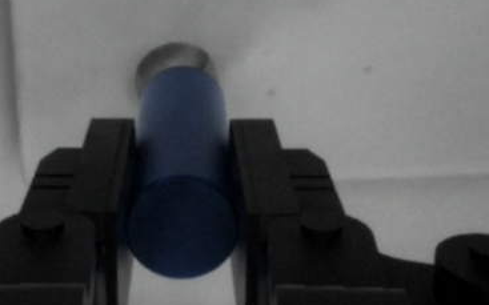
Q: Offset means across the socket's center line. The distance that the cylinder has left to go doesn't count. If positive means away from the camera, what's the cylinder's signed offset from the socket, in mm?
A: -1.9 mm

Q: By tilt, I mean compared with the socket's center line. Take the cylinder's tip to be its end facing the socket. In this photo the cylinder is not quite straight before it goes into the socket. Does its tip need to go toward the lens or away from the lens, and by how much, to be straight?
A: Toward the lens, 9.3°

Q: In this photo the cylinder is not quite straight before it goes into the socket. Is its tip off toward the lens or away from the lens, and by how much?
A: Away from the lens, 9.3°

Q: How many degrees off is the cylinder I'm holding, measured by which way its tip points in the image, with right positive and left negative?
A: 3.8°

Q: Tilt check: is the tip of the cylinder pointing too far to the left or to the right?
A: right

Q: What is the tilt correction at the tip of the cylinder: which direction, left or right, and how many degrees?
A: Left, 3.8°
